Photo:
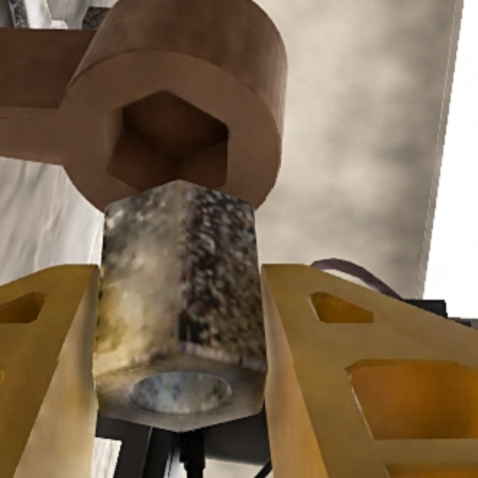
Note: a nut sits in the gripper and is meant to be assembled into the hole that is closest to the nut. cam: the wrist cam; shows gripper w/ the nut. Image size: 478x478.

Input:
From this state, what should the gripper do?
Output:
Swing the nut's rear end 12° left and 13° towards the camera, pivoting on its leading end. Move the nut 4 mm left and 5 mm away from the camera. Then push it straight in.

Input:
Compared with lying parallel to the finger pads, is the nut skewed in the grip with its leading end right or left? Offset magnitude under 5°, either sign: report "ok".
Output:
ok

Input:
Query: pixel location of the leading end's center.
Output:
[179, 228]

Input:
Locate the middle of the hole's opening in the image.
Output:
[165, 149]

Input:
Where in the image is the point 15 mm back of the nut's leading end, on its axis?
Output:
[180, 356]

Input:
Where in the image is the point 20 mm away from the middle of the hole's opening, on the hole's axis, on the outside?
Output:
[136, 249]

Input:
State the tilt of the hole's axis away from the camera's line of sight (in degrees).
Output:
39°

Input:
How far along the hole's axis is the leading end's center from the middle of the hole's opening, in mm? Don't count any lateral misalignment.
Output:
20 mm

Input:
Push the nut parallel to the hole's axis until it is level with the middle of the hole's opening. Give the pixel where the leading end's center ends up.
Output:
[202, 129]
